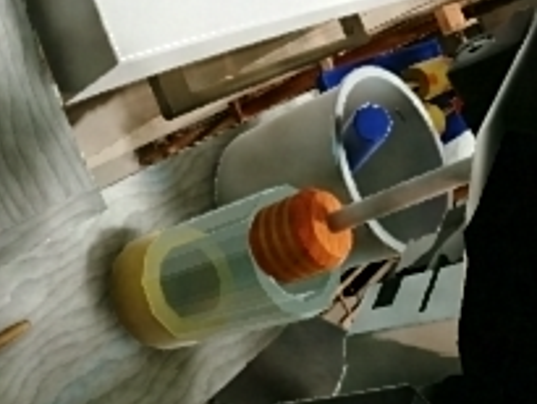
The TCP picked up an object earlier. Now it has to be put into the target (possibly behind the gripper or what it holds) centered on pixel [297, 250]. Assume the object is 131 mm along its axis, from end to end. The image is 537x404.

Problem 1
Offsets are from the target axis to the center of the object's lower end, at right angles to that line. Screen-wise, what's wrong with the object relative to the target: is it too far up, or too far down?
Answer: It's too far up on the screen.

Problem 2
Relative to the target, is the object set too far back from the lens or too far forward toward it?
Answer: Too far forward toward the lens, 14.4 mm.

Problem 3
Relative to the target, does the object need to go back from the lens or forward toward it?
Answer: Back from the lens, 14.4 mm.

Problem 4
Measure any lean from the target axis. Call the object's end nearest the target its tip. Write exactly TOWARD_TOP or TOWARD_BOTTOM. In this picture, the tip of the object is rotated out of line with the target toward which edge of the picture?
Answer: TOWARD_BOTTOM

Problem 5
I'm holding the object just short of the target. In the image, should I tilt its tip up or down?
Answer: Up

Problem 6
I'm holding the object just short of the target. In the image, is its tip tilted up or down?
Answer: Down

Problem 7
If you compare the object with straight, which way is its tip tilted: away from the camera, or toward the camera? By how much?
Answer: Toward the camera, 7 degrees

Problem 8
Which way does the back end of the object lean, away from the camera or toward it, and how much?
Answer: Away from the camera, 7 degrees.

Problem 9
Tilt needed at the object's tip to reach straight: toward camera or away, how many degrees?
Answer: Away, 7°
